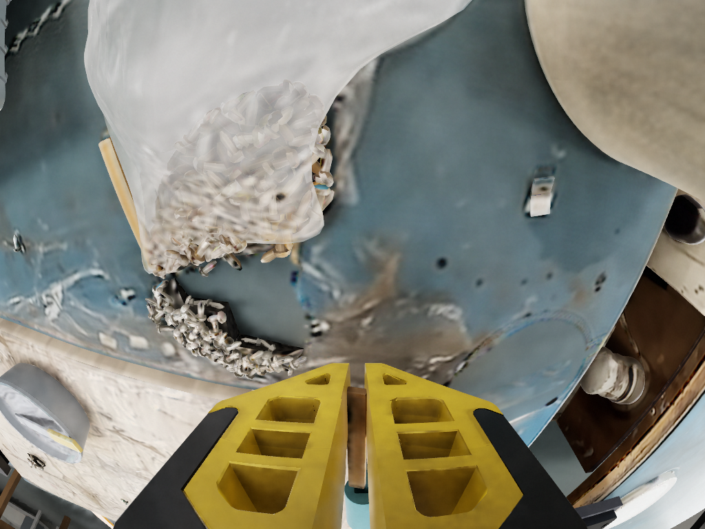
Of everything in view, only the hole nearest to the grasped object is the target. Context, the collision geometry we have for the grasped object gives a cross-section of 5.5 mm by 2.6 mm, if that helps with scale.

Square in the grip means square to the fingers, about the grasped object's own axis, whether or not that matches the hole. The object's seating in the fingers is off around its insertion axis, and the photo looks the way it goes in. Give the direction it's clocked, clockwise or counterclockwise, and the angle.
clockwise, 12°

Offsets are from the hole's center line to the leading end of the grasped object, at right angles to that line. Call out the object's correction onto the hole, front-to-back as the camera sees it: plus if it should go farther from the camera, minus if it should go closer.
+5.0 mm

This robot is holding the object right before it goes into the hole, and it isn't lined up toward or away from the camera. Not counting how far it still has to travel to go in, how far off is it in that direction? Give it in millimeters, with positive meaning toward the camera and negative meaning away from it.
+5.0 mm

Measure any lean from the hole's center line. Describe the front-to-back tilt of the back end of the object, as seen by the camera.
Leaning away from the camera

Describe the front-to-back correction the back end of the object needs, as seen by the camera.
Leaning toward the camera

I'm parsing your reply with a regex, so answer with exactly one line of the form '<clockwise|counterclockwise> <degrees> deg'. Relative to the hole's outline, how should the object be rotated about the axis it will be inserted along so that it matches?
counterclockwise 13 deg

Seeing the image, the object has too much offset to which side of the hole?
The left

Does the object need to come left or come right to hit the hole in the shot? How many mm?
Right, 2.0 mm

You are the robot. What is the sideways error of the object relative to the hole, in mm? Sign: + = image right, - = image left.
-2.0 mm
